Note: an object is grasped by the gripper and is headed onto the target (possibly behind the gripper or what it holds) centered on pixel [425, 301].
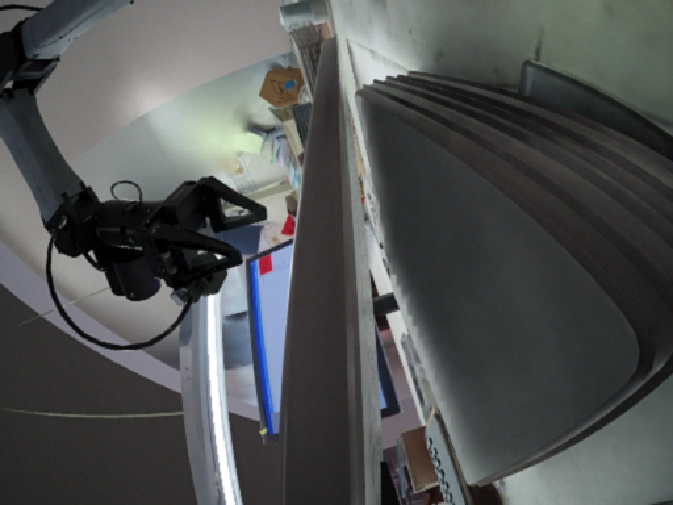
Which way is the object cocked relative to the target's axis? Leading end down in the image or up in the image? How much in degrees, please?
11.6° down
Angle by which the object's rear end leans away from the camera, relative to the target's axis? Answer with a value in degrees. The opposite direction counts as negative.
2.5
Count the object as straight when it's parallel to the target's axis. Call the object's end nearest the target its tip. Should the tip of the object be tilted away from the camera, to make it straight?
Yes
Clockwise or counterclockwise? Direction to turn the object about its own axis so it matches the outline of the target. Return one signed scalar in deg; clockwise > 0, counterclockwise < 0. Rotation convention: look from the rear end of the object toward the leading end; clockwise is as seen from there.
-11.7
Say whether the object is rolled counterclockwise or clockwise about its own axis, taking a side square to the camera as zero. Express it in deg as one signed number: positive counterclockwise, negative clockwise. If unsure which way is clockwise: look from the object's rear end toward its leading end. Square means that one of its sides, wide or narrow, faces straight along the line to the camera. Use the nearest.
28.3
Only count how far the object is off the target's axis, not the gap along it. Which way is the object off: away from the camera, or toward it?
toward
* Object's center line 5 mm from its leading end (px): [361, 304]
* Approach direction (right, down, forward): [0.96, -0.29, -0.02]
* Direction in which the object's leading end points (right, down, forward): [0.99, -0.10, -0.11]
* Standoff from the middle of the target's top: 32.8 mm
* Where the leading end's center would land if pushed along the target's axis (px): [429, 285]
